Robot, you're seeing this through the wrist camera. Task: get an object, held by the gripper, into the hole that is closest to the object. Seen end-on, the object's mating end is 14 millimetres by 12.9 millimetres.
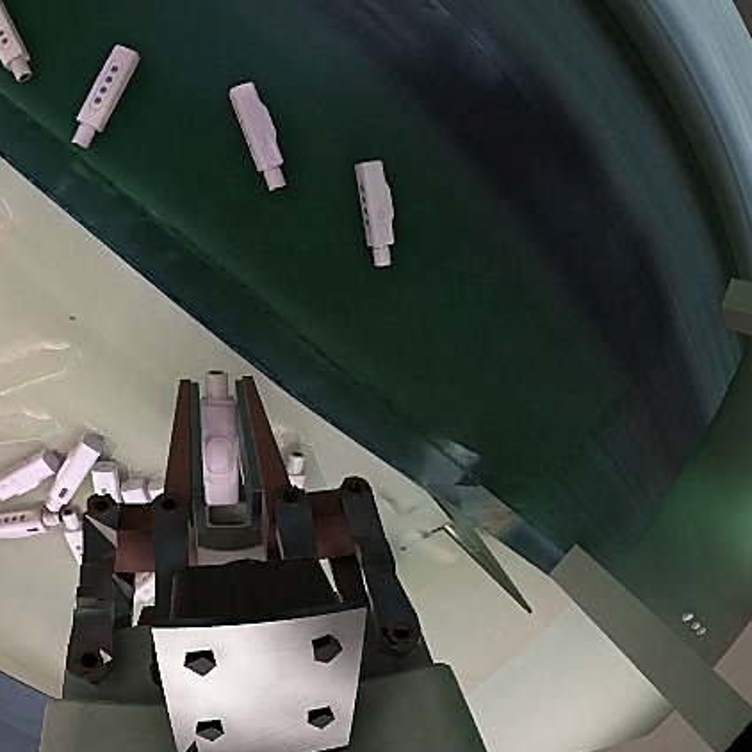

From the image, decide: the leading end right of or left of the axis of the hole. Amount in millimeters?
2 mm left
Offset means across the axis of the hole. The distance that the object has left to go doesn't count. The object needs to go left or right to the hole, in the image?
Right
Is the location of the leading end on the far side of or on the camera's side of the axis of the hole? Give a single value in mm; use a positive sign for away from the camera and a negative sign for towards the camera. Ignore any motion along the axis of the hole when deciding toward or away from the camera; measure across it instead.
+6
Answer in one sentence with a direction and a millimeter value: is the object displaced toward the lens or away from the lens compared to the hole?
It is displaced 6 mm away from the lens.
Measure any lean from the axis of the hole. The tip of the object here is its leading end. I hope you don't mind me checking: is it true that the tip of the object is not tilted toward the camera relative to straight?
No
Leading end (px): (222,498)
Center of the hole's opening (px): (228,514)
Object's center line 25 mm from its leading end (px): (219,446)
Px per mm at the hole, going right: 2.4
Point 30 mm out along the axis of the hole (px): (226,453)
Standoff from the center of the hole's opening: 5 mm
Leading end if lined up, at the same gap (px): (227,505)
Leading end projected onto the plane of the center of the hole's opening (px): (222,506)
